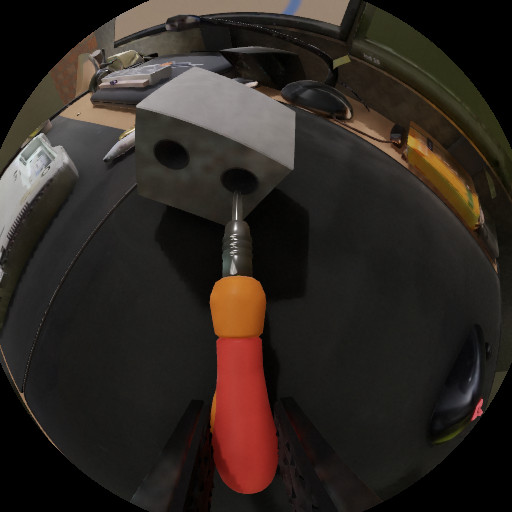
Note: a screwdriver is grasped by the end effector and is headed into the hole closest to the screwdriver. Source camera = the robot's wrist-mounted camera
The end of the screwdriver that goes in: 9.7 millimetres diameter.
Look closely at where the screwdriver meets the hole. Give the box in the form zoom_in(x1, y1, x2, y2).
zoom_in(150, 130, 290, 270)
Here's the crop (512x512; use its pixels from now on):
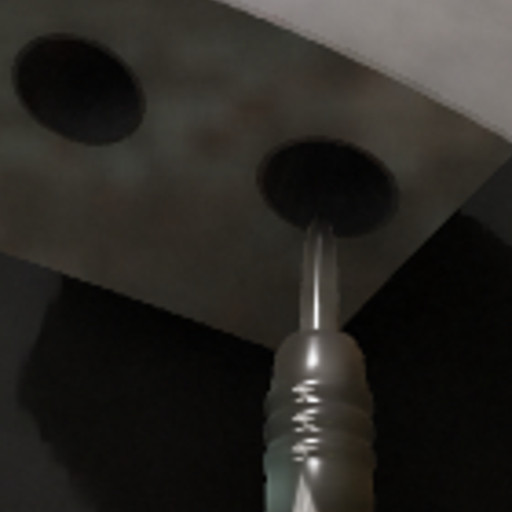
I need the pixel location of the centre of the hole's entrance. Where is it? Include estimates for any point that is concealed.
[327, 190]
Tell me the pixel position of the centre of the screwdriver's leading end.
[320, 215]
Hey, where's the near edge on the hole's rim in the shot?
[340, 144]
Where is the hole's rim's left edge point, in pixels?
[262, 173]
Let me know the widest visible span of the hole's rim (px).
133
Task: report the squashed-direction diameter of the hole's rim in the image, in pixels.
89
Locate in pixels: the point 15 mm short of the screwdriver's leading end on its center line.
[319, 338]
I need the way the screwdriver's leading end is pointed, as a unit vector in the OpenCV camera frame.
[-0.04, -0.94, 0.34]
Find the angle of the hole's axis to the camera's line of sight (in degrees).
47.4
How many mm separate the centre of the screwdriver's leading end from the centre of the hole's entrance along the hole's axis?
2 mm
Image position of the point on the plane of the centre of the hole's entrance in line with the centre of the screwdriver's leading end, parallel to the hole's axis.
[323, 204]
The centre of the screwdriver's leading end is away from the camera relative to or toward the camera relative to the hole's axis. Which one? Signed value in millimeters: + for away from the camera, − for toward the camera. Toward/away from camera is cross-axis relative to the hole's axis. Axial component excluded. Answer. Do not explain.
2
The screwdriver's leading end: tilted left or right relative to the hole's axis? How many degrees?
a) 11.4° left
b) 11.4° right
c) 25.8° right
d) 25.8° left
a
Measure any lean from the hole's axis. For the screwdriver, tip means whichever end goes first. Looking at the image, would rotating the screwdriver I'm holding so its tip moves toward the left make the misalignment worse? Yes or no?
Yes
